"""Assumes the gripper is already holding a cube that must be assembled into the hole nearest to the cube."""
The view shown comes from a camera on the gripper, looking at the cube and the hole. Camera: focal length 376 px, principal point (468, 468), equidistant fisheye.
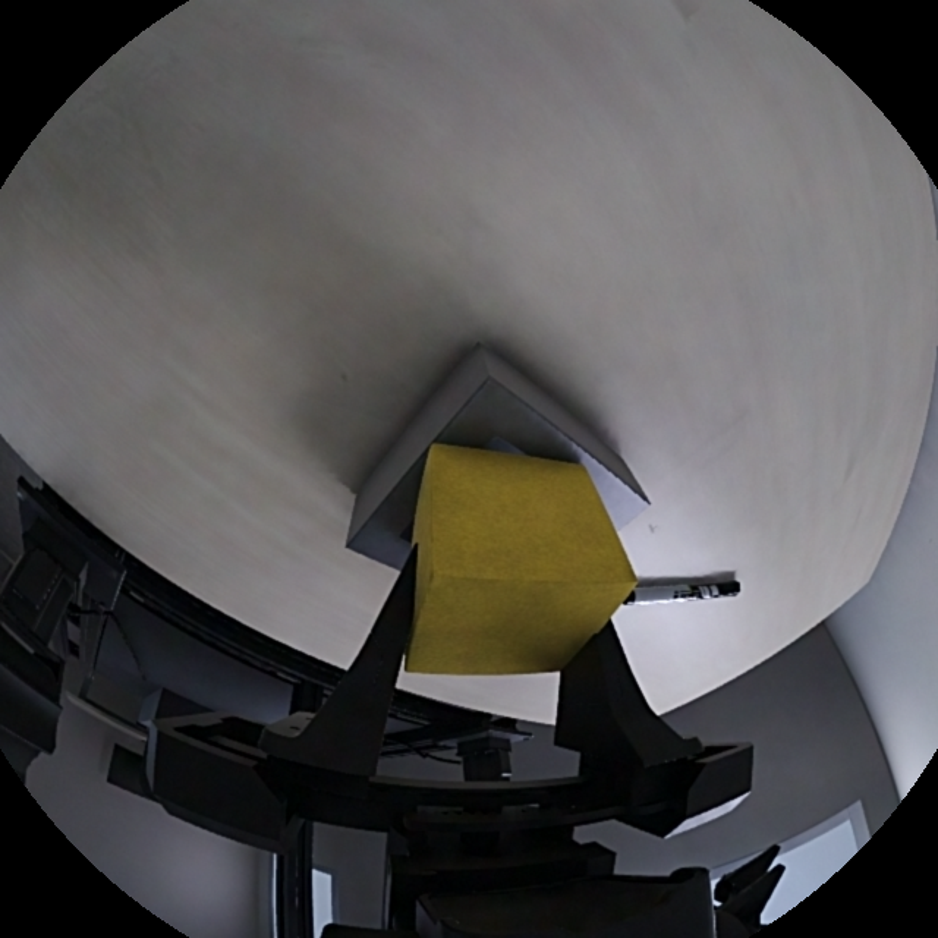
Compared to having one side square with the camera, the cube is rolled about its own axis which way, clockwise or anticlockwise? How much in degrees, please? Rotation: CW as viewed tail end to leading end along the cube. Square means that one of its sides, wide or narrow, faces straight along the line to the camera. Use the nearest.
21 degrees clockwise

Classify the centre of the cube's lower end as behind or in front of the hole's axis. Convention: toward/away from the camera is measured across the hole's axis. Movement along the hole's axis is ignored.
in front

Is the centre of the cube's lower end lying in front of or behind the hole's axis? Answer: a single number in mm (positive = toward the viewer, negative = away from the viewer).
8.9

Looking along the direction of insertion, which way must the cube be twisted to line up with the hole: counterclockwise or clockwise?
clockwise

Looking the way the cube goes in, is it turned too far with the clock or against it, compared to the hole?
Against it

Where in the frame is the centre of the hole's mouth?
(502, 524)

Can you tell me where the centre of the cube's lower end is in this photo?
(492, 512)

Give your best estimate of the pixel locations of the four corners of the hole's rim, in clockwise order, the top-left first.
(494, 431), (605, 508), (507, 585), (396, 537)

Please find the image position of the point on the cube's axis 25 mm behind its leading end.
(499, 558)

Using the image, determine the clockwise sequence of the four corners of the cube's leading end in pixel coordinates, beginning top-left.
(428, 440), (586, 463), (537, 563), (409, 552)

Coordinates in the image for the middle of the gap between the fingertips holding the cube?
(500, 560)

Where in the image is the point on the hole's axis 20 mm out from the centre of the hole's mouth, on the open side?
(509, 559)

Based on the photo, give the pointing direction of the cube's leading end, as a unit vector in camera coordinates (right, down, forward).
[-0.06, -0.60, 0.80]

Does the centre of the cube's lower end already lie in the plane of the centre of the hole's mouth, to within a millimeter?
yes

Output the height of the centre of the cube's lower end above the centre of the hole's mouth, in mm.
0.7

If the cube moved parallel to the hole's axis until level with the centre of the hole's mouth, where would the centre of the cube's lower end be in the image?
(491, 511)

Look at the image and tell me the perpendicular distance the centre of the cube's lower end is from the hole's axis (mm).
9.6
